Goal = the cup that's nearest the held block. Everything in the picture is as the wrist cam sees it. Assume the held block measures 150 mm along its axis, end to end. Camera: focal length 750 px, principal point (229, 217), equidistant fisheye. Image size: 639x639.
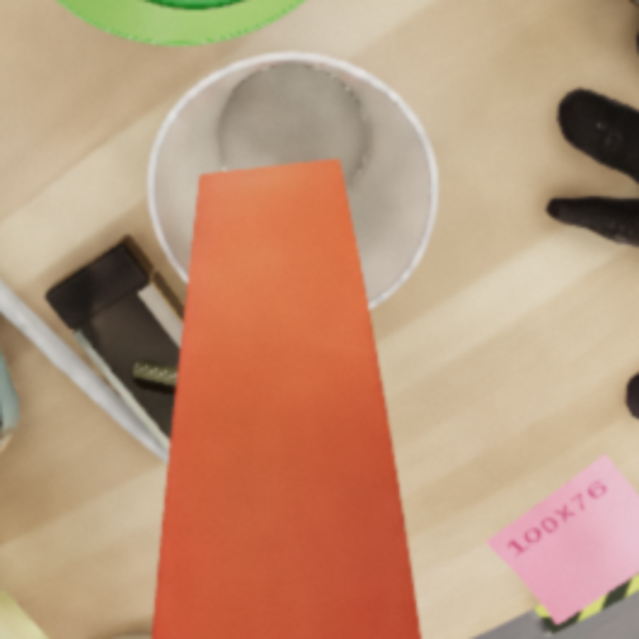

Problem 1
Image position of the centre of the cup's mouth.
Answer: (292, 199)
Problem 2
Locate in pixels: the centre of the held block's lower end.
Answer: (277, 225)
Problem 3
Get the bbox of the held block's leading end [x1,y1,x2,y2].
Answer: [198, 156, 348, 286]
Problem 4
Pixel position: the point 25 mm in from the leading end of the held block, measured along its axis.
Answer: (280, 286)
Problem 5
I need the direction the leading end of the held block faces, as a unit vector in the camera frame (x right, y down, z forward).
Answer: [0.02, -0.56, 0.83]
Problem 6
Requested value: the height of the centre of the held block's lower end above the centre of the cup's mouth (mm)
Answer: 5.8
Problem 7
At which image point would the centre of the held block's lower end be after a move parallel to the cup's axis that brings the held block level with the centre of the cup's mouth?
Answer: (277, 218)
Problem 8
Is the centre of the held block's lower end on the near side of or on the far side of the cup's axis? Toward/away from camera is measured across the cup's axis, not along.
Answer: far side
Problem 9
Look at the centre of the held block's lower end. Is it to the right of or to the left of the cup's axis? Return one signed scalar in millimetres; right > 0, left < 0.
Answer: -3.7
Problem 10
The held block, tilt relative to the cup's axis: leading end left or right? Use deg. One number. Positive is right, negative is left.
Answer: -3
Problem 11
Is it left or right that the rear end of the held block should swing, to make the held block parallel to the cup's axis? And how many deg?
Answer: 3° left
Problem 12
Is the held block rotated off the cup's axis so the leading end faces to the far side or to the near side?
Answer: near side
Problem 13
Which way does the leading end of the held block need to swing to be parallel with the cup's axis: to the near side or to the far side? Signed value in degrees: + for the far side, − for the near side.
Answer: 17
